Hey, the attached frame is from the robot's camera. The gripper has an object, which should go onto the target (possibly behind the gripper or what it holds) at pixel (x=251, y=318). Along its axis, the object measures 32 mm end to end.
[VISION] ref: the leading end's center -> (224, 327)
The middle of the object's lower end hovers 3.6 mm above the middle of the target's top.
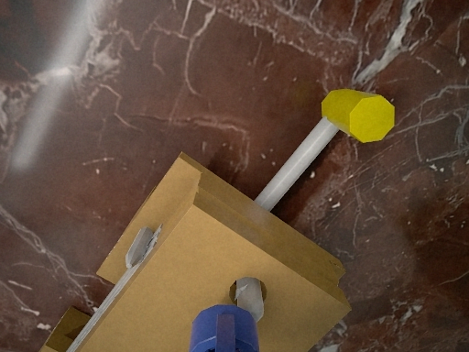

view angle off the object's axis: 49°
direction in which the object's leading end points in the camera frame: [-0.02, -0.41, 0.91]
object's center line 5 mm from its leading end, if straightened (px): (224, 339)
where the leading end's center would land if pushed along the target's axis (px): (224, 319)
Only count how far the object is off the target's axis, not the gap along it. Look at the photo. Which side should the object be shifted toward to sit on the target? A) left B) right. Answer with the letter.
B
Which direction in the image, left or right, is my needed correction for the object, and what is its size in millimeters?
Right, 9.1 mm
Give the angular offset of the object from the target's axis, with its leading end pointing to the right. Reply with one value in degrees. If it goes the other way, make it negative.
0
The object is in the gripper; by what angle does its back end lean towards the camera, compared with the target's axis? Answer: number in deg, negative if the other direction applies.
-5
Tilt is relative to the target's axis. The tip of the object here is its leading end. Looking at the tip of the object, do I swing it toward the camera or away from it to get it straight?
Away
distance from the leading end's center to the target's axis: 9.1 mm
